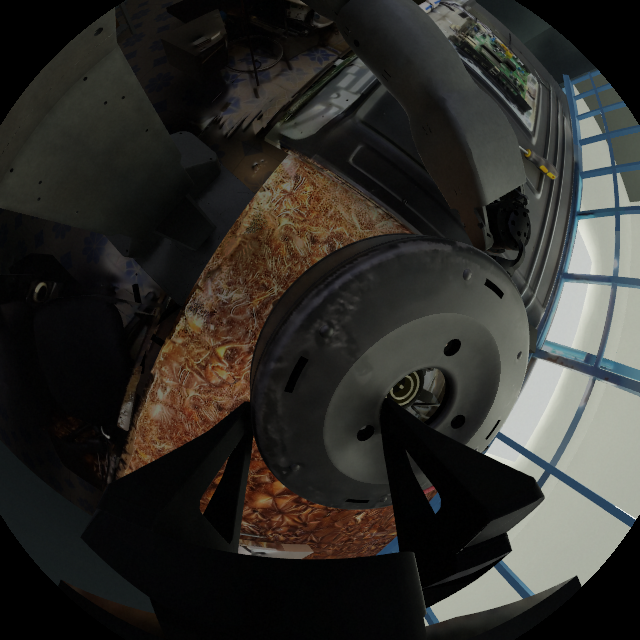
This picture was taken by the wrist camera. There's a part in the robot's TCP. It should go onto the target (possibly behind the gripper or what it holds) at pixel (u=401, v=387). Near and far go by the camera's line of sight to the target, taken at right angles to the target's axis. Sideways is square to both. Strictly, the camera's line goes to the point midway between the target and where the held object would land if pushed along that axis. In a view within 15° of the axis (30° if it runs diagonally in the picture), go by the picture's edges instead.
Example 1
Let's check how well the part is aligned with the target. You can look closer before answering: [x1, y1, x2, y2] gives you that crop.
[230, 90, 600, 460]
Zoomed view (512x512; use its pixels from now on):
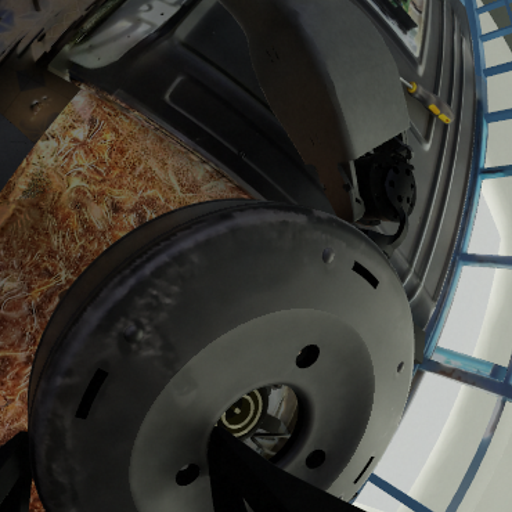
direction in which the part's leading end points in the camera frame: [-0.17, -0.28, 0.95]
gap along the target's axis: 13.4 mm
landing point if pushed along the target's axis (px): [218, 394]

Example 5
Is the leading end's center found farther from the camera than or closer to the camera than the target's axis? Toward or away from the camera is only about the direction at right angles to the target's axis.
closer

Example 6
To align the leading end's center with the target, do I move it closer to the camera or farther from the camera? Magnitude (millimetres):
farther, 14.2 mm

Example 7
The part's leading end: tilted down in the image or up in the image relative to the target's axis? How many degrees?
up, 8°
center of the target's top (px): [237, 411]
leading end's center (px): [233, 405]

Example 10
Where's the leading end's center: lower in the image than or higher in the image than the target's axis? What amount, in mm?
higher, 0.7 mm
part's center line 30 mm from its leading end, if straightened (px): [277, 438]
